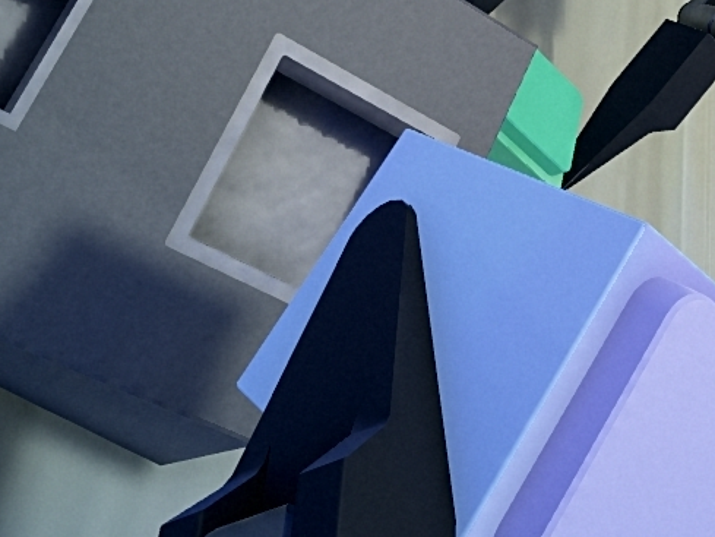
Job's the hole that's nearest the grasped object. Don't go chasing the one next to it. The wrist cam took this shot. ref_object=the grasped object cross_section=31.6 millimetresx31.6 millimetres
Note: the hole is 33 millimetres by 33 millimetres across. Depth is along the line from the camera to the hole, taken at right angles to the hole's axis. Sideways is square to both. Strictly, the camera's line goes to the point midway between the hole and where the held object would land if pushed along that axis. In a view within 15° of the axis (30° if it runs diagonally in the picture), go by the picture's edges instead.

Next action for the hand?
Tilt the grasped object's tail end 7° up in the image and 12° closer to the camera, pivoting on its leading end. Twist it 6° counterclockwise, as seen from its tail end. Shift the grasped object 12.6 mm up in the image and 6.4 mm farther from the camera. Then guide it straight in.
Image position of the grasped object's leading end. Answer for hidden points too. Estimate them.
(421, 317)
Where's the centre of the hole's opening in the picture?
(321, 186)
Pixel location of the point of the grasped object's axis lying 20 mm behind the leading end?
(528, 387)
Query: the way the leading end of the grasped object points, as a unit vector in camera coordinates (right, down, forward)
[-0.56, -0.11, 0.82]
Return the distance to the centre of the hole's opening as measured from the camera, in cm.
19.6 cm
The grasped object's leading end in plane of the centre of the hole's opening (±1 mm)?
no
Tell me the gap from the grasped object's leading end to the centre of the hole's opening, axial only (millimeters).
65.6
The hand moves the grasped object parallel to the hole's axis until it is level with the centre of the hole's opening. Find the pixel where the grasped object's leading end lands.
(262, 250)
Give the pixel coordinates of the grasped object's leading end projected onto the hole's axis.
(500, 223)
